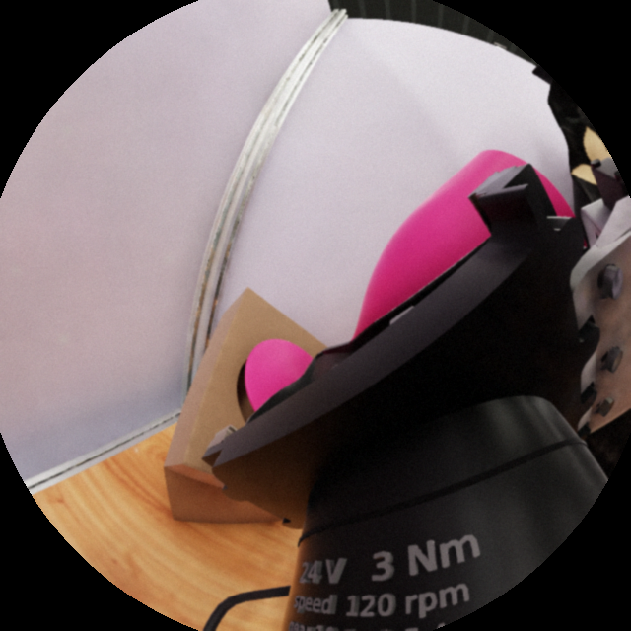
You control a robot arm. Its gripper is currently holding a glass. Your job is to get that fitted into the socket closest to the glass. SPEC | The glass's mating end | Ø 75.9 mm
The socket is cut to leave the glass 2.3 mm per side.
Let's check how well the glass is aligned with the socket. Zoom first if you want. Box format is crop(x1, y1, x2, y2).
crop(140, 290, 390, 540)
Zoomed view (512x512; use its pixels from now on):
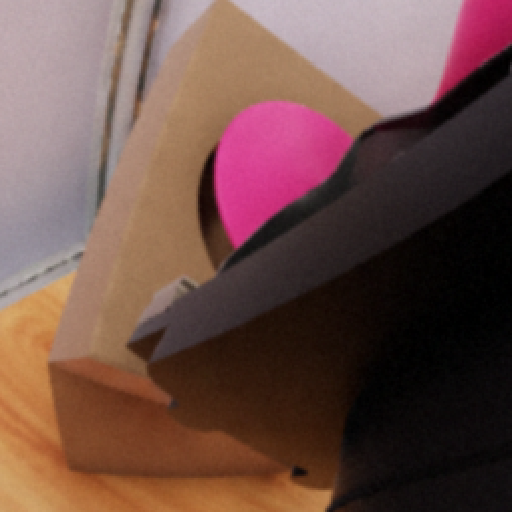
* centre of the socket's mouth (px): (301, 227)
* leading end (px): (314, 203)
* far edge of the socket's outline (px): (361, 194)
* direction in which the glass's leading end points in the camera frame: [-0.69, 0.55, 0.46]
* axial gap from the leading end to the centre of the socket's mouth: 10.4 mm
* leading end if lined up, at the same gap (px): (322, 216)
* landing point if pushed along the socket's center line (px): (294, 214)
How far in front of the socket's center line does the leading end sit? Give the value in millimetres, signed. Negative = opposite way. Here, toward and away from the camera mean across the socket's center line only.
0.3
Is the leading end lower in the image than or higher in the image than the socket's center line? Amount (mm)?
5.0 mm higher
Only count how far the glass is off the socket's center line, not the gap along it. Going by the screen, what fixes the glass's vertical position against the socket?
Bring it lower
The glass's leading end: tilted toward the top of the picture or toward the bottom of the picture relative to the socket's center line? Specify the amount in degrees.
1 degree down
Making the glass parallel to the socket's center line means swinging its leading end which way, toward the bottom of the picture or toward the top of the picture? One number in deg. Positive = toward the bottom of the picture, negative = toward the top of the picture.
-1
